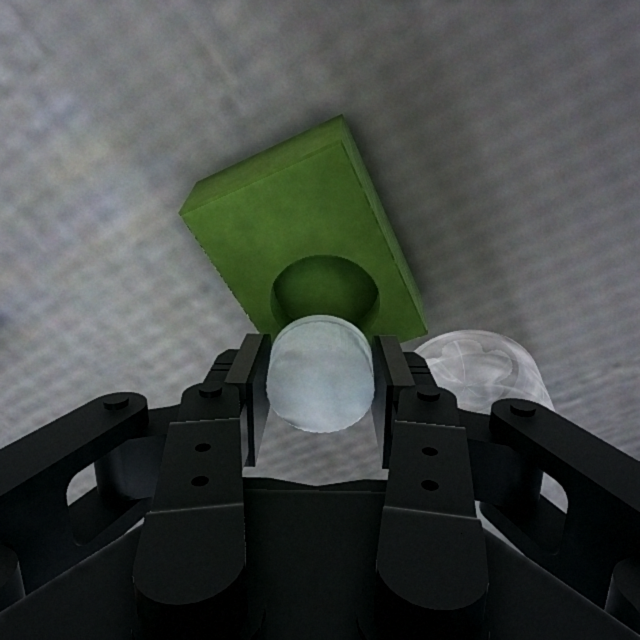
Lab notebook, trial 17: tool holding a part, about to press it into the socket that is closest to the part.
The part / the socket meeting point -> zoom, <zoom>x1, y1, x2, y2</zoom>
<zoom>180, 210, 450, 480</zoom>
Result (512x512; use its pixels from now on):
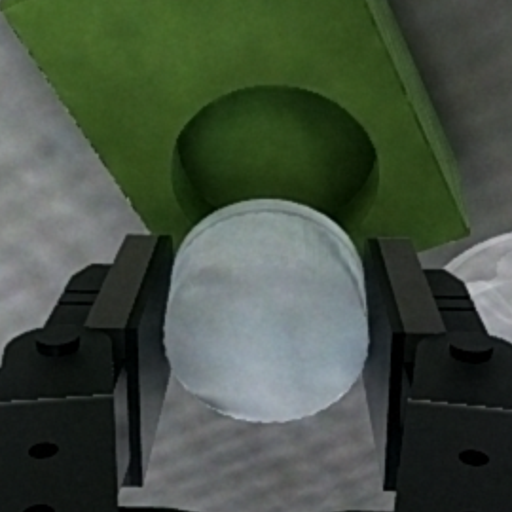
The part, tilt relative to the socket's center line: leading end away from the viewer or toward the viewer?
Away
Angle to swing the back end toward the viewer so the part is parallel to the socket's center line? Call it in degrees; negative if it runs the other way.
-8
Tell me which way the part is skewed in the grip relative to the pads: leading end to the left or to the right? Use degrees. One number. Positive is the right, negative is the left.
1
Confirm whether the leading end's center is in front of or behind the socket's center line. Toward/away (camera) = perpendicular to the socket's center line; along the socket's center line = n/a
Behind
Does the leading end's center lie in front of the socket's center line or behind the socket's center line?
Behind
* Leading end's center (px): [267, 284]
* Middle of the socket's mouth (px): [274, 177]
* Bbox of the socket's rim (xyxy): [170, 85, 379, 259]
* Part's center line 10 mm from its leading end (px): [265, 321]
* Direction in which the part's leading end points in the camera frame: [0.03, -0.48, 0.88]
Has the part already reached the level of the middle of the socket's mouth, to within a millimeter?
No
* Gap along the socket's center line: 21 mm
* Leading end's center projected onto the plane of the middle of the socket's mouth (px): [273, 205]
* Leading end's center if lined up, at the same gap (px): [268, 255]
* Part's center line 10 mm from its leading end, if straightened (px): [264, 328]
